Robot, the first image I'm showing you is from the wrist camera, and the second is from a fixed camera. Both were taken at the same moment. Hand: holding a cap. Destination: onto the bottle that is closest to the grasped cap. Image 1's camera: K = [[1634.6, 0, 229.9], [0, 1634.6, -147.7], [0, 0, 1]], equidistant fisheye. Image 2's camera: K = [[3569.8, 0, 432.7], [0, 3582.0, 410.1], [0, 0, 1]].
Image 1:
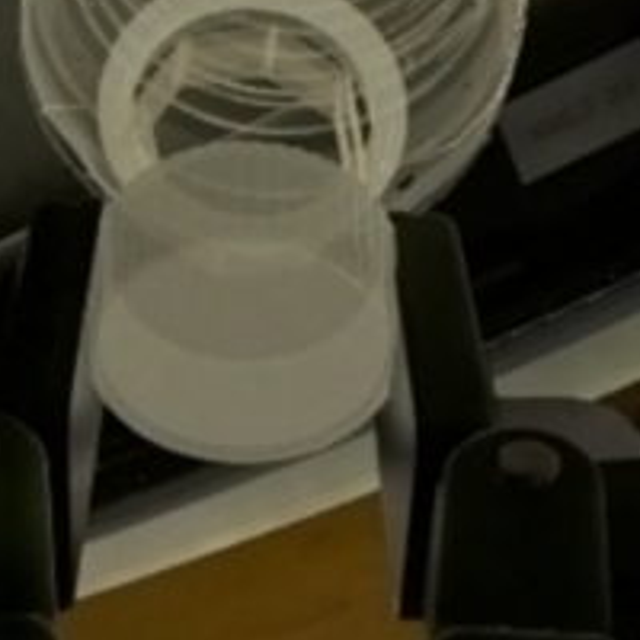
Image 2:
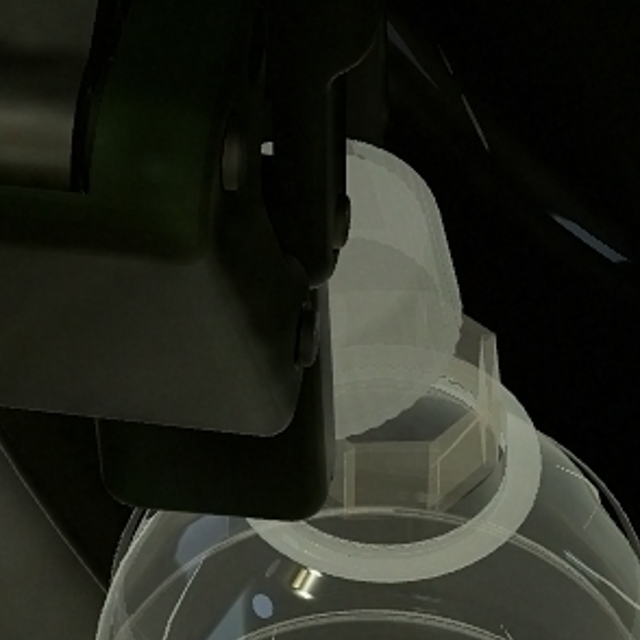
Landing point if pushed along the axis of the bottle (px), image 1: (248, 237)
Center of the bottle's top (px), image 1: (240, 173)
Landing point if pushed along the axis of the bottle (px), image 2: (316, 367)
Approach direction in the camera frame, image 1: [0.08, -0.27, 0.96]
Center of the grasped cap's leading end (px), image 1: (245, 263)
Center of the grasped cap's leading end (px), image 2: (316, 331)
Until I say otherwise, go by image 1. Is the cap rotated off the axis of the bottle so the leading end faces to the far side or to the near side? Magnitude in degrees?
9 deg to the near side
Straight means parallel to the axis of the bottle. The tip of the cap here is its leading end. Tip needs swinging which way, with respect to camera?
Away from the camera.
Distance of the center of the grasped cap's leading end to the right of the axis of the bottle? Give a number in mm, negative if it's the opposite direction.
1.8
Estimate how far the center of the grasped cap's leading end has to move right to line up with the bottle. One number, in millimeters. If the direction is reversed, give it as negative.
-1.8
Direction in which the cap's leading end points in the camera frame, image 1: [0.01, -0.43, 0.90]
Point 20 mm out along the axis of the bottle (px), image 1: (222, 279)
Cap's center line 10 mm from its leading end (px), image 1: (244, 333)
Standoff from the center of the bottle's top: 5.0 mm
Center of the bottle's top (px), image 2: (387, 369)
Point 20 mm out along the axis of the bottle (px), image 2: (391, 222)
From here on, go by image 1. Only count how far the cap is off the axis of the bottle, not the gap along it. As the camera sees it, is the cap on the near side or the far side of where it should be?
the far side
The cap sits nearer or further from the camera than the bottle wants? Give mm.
Further, 6.8 mm.
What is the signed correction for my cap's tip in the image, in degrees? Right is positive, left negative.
5°
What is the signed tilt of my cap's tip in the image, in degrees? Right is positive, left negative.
-5°
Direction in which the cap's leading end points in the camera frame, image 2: [0.15, 0.64, 0.75]
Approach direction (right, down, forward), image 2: [-0.03, 0.69, 0.73]
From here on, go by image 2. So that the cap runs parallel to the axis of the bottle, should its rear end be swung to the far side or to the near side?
Far side
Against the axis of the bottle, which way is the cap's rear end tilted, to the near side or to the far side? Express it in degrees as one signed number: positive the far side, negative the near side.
-3
